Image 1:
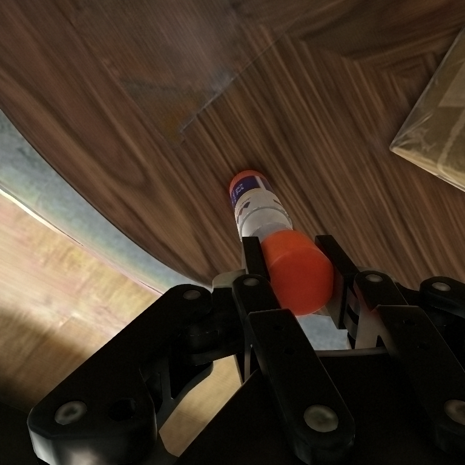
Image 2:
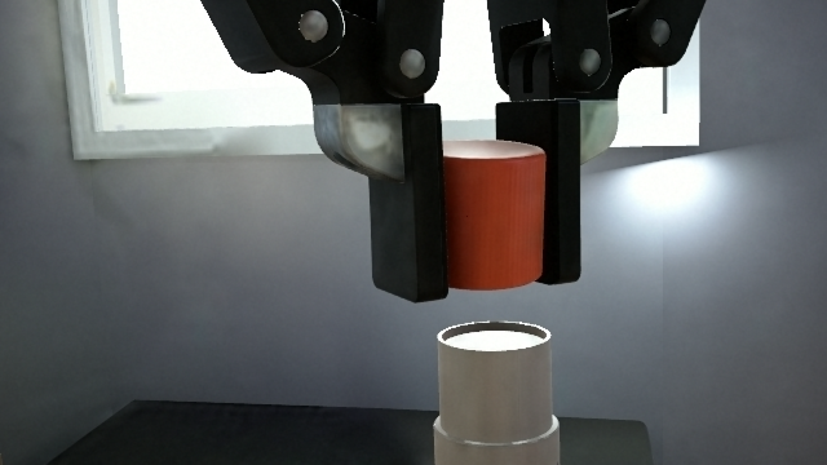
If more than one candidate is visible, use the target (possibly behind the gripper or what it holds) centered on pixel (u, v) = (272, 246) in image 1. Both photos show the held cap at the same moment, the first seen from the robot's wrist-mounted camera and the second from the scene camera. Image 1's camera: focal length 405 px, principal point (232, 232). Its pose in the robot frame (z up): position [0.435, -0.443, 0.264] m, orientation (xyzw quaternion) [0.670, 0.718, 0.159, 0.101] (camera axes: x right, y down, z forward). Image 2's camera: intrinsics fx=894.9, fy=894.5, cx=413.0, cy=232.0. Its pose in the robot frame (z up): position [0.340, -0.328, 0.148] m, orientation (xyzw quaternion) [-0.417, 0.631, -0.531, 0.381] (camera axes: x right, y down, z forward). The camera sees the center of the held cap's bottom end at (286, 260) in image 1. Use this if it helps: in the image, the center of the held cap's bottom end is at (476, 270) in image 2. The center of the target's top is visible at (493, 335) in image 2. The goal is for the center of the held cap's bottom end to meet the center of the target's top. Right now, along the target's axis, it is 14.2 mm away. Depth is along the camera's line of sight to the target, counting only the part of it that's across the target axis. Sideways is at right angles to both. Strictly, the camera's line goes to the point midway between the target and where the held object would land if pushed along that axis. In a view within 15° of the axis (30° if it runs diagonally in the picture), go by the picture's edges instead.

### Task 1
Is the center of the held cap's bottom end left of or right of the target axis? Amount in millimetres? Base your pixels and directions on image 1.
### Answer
Right, 3 mm
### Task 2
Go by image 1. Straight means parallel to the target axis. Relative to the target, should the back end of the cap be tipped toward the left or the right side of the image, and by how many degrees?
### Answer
Toward the left side, 3 degrees
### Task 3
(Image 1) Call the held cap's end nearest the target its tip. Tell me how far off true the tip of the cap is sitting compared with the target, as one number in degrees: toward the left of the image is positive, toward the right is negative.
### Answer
3°
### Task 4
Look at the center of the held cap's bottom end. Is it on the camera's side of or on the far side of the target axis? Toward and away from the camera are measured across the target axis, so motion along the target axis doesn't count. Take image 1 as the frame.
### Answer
Far side
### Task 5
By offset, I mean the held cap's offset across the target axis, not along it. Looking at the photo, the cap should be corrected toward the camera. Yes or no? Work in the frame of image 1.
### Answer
Yes
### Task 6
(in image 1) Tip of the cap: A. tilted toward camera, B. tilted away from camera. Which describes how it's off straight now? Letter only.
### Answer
B
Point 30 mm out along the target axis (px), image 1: (284, 278)
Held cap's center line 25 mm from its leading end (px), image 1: (300, 283)
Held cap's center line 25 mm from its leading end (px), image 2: (479, 150)
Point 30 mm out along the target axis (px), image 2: (490, 193)
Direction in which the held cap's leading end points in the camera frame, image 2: [-0.01, 0.97, 0.25]
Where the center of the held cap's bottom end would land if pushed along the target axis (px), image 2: (478, 337)
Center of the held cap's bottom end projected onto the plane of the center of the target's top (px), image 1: (280, 247)
